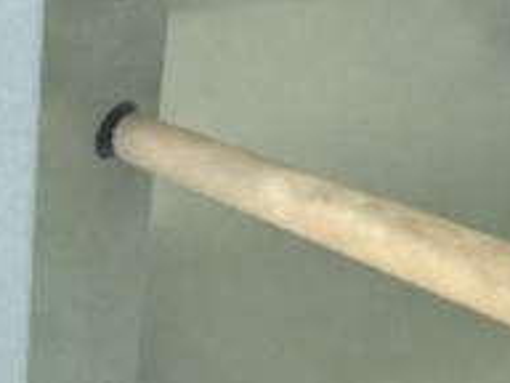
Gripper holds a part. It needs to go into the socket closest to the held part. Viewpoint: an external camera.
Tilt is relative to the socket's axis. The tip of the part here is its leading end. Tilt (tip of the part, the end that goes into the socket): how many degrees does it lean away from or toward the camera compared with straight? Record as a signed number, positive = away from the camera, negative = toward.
8.9°
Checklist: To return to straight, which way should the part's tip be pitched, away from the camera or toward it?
The tip should be pitched 8.9° toward the camera.
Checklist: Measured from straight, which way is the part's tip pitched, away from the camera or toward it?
The tip is pitched 8.9° away from the camera.
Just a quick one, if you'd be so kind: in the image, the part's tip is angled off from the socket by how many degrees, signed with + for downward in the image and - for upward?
+5.6°
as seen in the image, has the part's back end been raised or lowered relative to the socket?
it's been raised.
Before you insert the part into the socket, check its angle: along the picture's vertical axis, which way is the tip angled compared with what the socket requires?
Down
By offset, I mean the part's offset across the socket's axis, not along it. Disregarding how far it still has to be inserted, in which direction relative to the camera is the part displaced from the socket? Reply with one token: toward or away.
toward
